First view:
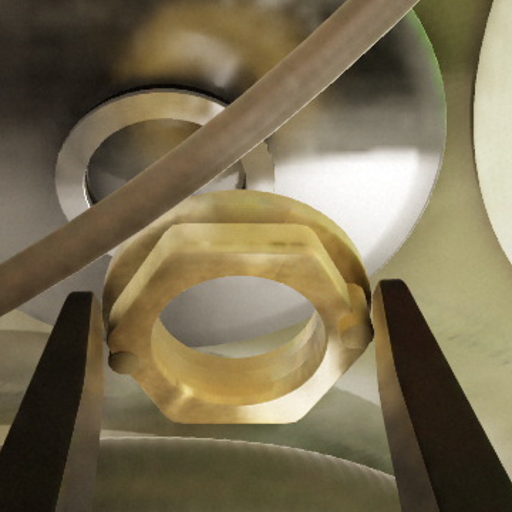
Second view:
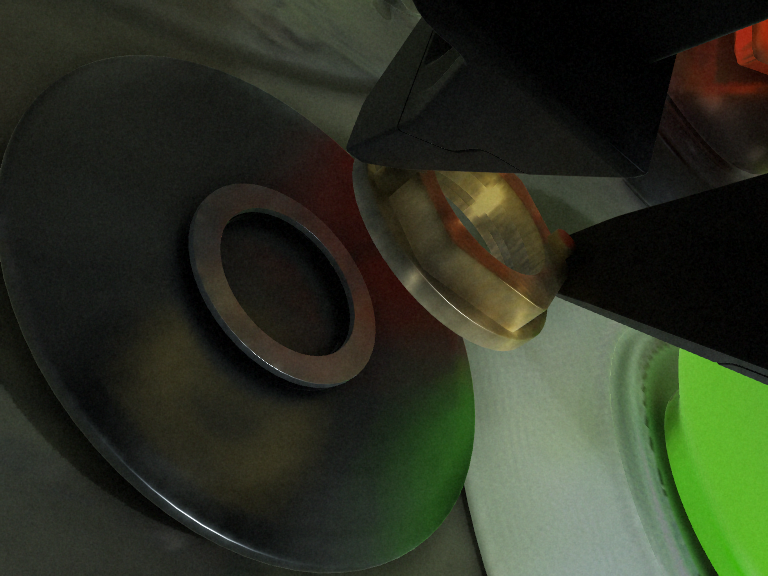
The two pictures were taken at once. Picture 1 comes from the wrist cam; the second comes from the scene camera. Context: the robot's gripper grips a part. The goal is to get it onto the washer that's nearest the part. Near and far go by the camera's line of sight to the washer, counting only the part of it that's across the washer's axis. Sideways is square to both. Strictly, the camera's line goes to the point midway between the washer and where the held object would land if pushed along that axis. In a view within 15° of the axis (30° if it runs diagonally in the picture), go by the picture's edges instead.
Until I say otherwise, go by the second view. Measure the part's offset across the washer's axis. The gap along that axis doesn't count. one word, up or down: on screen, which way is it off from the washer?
down
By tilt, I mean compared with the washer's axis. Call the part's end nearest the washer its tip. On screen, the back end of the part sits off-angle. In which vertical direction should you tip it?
Down
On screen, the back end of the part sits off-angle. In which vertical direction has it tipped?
Up
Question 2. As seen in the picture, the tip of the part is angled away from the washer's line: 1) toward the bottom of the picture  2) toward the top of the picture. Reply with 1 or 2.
1
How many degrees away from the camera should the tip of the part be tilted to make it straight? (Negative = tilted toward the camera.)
2°
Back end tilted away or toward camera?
away
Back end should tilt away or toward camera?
toward
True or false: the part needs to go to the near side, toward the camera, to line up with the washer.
True
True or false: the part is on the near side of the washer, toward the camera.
False
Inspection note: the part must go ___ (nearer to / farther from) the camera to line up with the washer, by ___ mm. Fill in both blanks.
Nearer to, 5.1 mm
